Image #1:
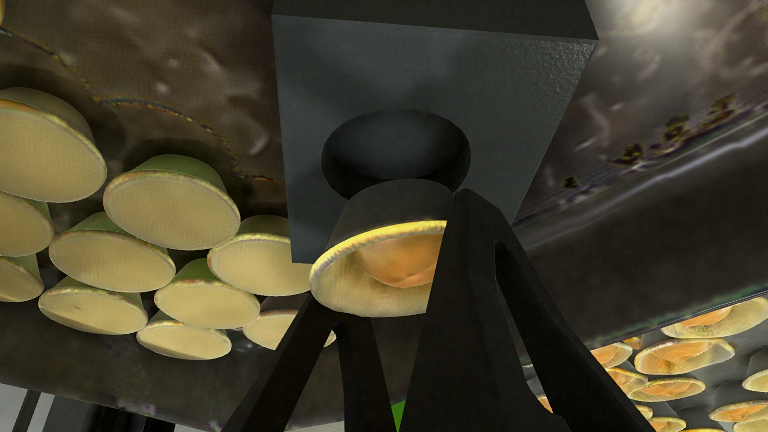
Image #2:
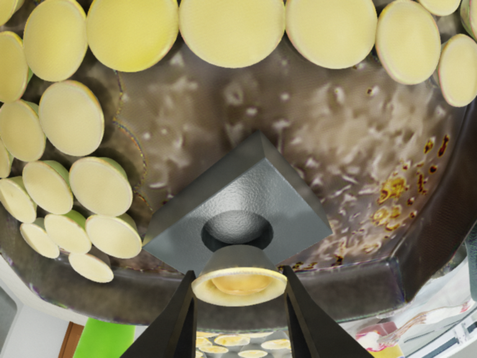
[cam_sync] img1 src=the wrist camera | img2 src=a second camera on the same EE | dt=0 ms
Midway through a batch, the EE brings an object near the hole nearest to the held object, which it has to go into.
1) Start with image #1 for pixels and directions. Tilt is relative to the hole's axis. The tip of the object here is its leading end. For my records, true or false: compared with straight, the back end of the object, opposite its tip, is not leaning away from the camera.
False
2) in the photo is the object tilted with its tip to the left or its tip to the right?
left
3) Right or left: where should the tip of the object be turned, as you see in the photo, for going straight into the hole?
right
